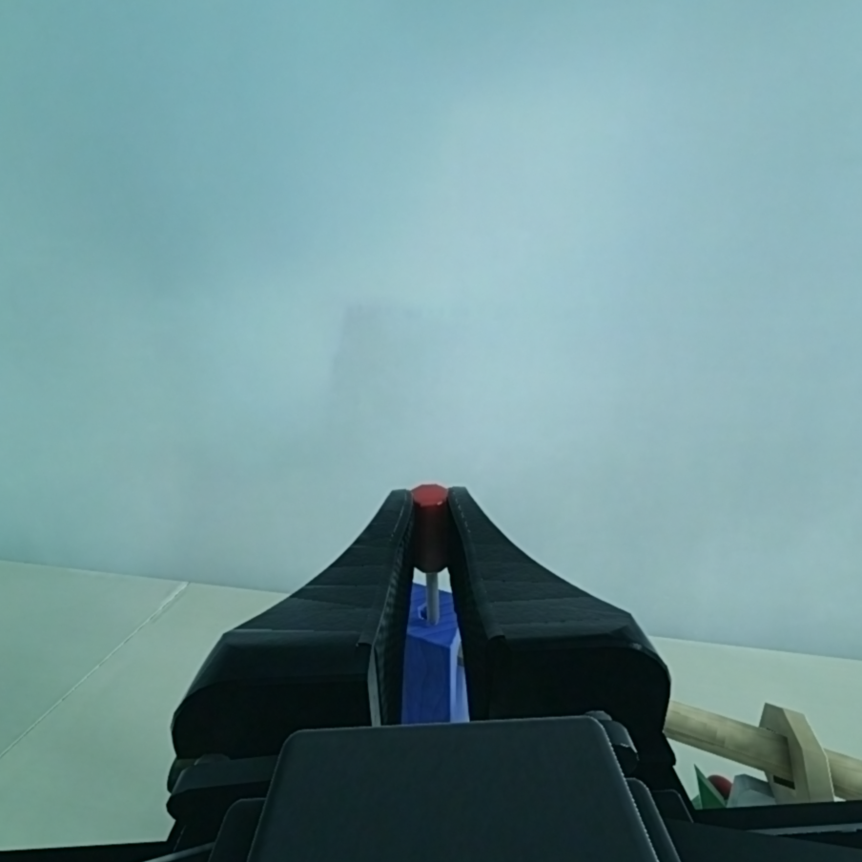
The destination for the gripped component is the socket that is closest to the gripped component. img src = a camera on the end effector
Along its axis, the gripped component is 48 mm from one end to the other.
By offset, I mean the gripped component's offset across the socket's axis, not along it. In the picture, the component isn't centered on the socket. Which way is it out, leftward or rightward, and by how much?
Rightward, 2 mm
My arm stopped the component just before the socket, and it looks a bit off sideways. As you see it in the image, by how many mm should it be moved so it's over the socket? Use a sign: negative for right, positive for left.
+2 mm
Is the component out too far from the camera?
No
